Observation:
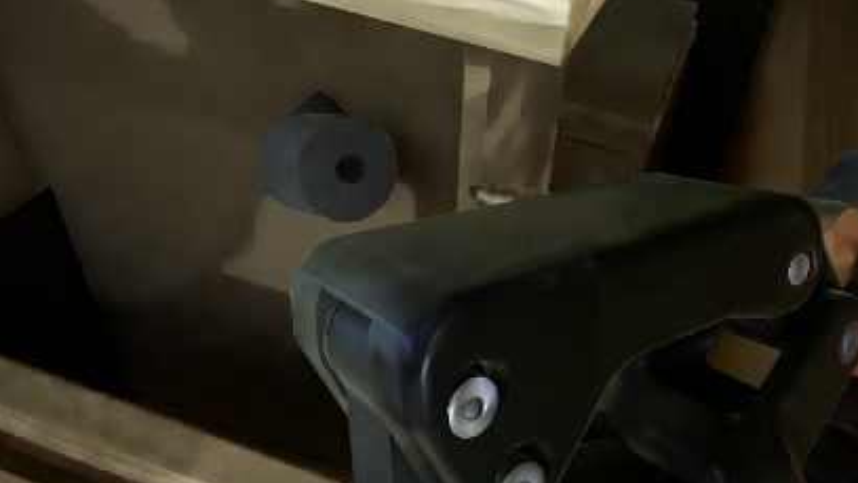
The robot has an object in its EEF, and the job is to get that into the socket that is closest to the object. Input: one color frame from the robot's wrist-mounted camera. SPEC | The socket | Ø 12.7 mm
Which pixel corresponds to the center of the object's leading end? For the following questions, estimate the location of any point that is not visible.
(469, 189)

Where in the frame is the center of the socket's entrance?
(350, 169)

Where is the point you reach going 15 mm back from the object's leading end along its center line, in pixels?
(497, 196)

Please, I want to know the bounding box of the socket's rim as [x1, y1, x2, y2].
[335, 154, 364, 184]

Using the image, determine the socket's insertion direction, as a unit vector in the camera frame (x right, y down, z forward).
[-0.67, -0.08, 0.74]

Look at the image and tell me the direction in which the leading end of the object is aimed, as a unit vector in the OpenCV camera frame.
[-0.66, -0.13, 0.74]

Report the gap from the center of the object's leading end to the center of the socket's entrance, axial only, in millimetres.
96.1 mm

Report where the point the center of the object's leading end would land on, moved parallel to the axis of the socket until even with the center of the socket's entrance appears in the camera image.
(337, 167)

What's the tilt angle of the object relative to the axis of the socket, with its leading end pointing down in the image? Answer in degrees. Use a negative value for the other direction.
-2.8

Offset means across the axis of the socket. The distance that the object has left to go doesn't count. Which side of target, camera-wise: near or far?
Near.

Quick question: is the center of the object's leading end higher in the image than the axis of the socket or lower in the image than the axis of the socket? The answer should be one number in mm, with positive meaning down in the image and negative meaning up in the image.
-0.1

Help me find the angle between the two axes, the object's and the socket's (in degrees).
2.9°
